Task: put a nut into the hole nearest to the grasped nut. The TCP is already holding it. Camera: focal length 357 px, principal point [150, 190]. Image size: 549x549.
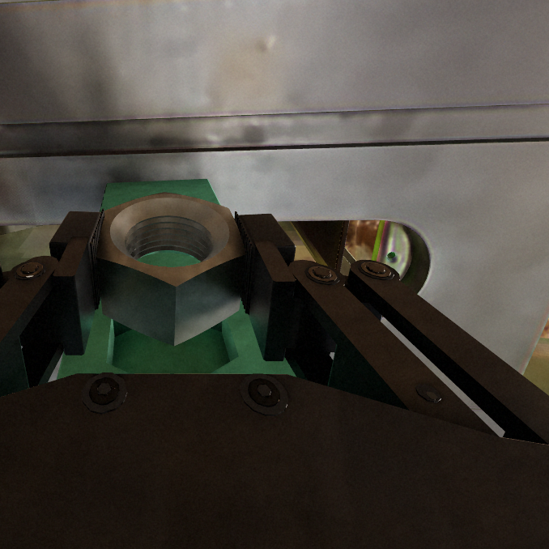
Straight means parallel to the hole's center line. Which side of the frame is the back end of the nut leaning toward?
Right

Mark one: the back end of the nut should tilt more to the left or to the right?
left

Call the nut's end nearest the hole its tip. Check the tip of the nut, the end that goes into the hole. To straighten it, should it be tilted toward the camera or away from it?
Toward the camera

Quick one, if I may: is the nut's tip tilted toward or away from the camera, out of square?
Away

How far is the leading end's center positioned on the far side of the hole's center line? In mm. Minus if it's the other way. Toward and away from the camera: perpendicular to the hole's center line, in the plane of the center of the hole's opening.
-8.8

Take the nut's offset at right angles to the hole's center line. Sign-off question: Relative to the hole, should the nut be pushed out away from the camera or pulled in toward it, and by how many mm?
Out away from the camera, 8.8 mm

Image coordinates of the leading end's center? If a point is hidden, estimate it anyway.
[168, 286]

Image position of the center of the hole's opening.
[169, 331]

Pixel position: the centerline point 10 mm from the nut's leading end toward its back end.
[168, 256]

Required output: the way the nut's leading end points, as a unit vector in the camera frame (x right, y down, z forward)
[0.01, 0.88, 0.48]

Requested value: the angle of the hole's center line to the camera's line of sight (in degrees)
47

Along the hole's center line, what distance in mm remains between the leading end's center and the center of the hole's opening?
23.8 mm

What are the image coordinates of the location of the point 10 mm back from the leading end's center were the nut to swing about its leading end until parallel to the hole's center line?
[167, 254]

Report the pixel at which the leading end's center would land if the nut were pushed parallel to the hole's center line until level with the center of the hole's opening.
[169, 354]

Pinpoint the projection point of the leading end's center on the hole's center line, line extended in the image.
[168, 267]
